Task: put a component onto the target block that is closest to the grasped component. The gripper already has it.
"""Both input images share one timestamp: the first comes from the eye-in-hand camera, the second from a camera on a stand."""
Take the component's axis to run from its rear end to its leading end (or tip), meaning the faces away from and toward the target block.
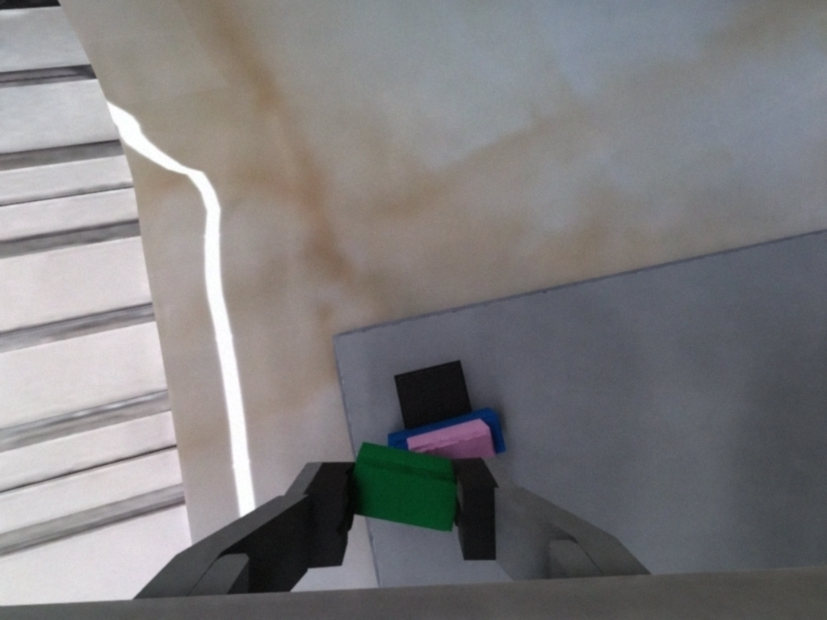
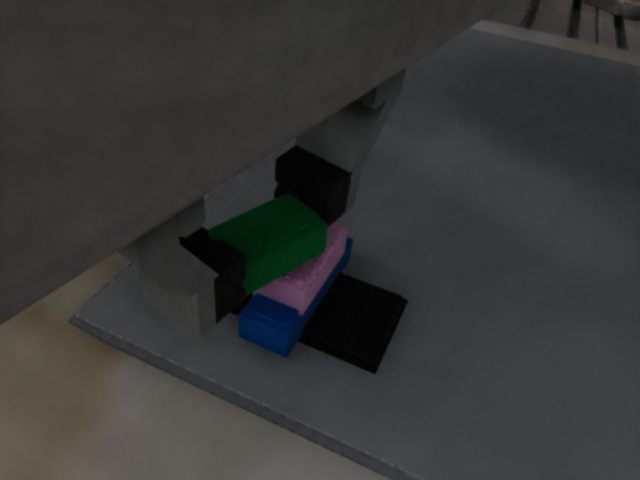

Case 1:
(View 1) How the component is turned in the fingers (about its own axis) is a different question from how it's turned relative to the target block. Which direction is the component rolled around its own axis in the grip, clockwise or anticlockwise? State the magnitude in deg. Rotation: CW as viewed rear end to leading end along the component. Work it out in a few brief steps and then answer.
Across its leading end, its midline runs from (357, 465) to (450, 484)
Square in the fingers, that would run from (356, 476) to (451, 473)
So it's rolled about 12° clockwise
So: Clockwise, 12°
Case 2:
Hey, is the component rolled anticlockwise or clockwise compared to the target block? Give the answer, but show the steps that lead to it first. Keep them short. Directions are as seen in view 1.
Across its leading end, its midline runs from (357, 465) to (450, 484)
Matched to the target block, that would run from (356, 486) to (450, 463)
So it's rolled about 24° clockwise
So: Clockwise
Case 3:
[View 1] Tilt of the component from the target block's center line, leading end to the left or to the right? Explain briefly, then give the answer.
Leading end at (404, 475)
10 mm back along its center line: (404, 494)
If it were straight, that would be at (406, 494)
The difference has a component of 2.2 px to the left
At about 3.49 px/mm, that's 2.2 / 3.49 = 0.6 mm
Its rear end leans asin(0.6 / 10) = 3° that way, so its leading end points to the right
So: Right
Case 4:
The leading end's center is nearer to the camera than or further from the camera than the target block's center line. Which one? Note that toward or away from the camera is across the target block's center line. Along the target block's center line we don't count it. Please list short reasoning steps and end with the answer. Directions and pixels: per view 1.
View 1: leading end at (404, 475), target block at (456, 461)
View 2: leading end at (260, 260), target block at (304, 244)
Let g be the gap along the axis, d the offset away from view 1's camera, and s the offset to the right in view 1
s ≈ -18.6 mm
In view 1 it looks -4.8 mm out along the axis: 0.5 g + 0.86 d + 0.15 s = -4.8
In view 2 it looks -5.3 mm out along the axis: 0.77 g - 0.18 d + 0.61 s = -5.3
Solving: g = 6.4 mm, d = -6.1 mm
So: Nearer
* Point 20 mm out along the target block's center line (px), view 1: (474, 497)
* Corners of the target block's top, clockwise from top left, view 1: (412, 453), (489, 432), (498, 470), (420, 493)
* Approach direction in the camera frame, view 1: [-0.10, 0.10, 0.99]
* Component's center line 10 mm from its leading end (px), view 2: (259, 231)
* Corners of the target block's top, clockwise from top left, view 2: (304, 211), (345, 225), (303, 283), (257, 265)
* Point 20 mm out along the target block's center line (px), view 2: (310, 187)
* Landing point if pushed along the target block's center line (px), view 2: (259, 278)
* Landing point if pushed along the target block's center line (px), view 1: (403, 464)
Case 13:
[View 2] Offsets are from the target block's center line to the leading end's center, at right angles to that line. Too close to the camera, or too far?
Too close.
